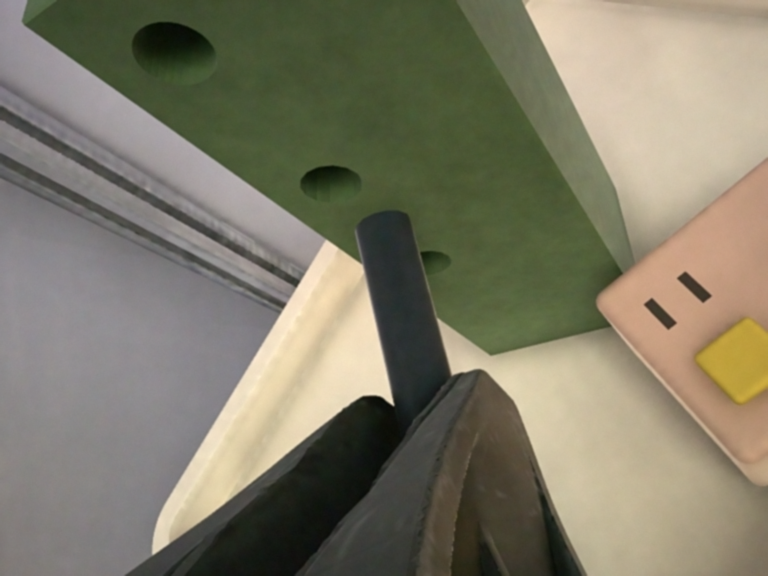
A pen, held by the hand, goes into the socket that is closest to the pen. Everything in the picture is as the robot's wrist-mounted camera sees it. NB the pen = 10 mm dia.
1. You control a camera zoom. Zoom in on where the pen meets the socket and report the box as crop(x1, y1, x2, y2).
crop(190, 60, 530, 400)
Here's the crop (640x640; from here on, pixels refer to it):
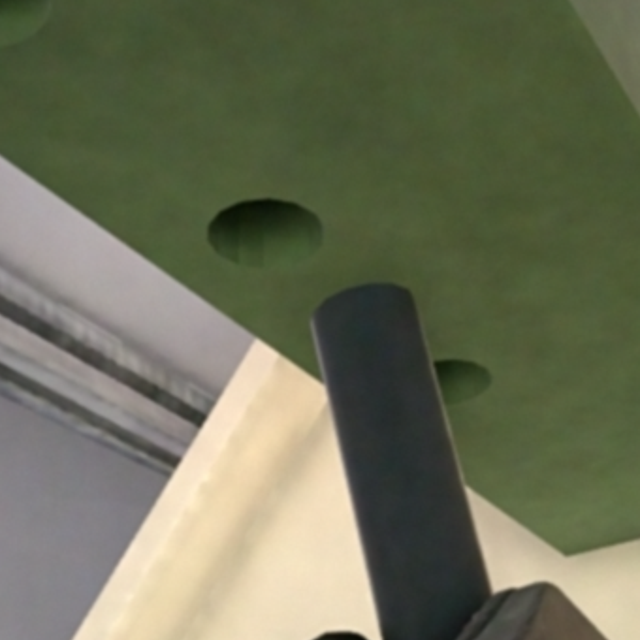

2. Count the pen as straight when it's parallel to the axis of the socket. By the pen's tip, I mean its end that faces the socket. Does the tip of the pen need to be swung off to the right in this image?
Yes.

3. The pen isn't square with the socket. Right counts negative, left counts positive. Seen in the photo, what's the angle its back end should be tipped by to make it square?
9°

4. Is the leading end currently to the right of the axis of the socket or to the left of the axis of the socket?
right

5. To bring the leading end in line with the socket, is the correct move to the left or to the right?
left

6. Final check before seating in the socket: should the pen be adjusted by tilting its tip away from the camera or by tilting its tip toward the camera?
It should be adjusted by tilting its tip 2° away from the camera.

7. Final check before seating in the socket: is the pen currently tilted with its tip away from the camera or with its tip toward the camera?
It is tilted with its tip 2° toward the camera.

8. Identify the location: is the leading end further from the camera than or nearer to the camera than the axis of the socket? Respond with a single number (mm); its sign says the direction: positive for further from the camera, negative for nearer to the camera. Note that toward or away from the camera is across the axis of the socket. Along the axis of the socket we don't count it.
-2.0

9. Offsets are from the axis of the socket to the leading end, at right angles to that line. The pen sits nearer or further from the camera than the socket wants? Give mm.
Nearer, 2.0 mm.
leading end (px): (363, 311)
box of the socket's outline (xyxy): [207, 199, 324, 267]
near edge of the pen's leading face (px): (364, 283)
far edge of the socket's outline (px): (269, 268)
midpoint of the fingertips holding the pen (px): (393, 601)
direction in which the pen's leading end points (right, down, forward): [-0.21, -0.89, 0.40]
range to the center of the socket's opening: 12.0 cm
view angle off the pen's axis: 61°

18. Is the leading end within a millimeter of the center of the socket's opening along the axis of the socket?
no
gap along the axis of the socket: 10.5 mm
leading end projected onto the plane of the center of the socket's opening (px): (357, 219)
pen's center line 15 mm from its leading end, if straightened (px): (371, 457)
